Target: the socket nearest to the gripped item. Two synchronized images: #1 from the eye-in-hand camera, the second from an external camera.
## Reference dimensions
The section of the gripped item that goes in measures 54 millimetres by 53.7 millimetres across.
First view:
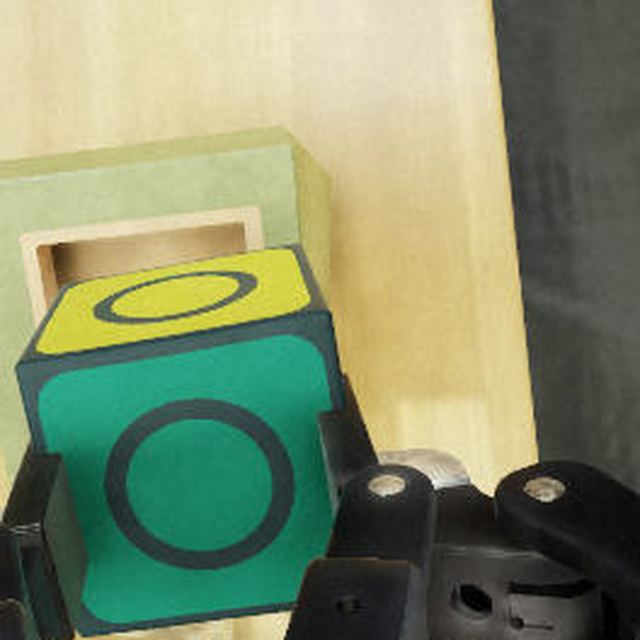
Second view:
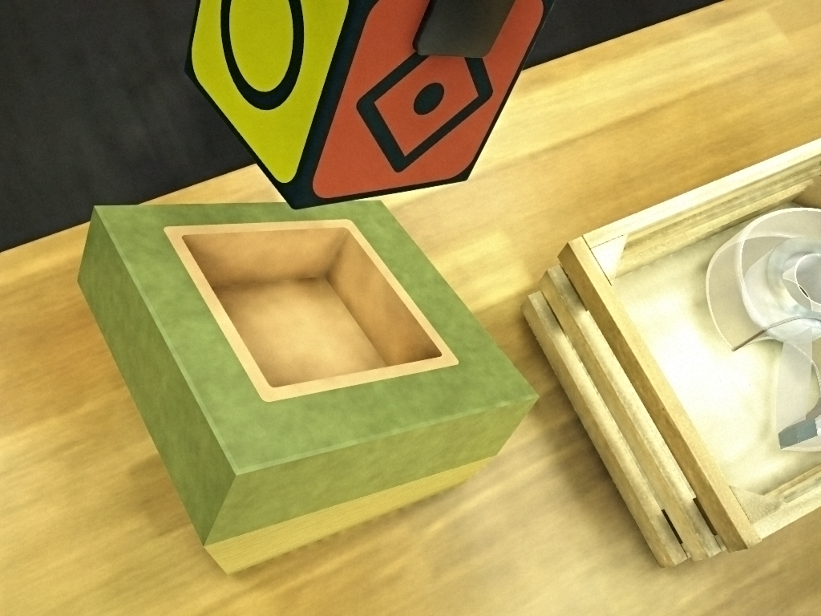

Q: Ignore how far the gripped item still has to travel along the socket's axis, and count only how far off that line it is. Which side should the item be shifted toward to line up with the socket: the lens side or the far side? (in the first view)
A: the far side
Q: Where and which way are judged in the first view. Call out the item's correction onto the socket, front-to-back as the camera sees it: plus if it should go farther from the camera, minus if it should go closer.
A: +8.5 mm
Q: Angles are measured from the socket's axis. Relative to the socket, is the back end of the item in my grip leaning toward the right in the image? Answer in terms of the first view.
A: No
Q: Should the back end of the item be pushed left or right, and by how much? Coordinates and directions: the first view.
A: Right, 2°
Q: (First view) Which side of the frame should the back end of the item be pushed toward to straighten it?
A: Right
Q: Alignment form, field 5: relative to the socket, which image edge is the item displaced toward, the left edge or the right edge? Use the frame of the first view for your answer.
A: Right edge
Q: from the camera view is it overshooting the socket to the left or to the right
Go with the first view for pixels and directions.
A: to the right
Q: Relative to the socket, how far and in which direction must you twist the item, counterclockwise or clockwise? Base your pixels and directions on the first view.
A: Twist it 4° clockwise.
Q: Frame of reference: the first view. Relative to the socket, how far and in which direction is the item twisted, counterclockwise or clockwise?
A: It's twisted 4° counterclockwise.
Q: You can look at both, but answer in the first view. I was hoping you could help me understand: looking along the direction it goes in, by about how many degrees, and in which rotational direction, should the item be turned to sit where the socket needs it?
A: 4° clockwise
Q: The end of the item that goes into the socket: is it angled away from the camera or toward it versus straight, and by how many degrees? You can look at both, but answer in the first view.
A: Away from the camera, 5°
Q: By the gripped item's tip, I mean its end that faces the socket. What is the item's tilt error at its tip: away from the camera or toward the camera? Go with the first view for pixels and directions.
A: The tip is off by 5° away from the camera.
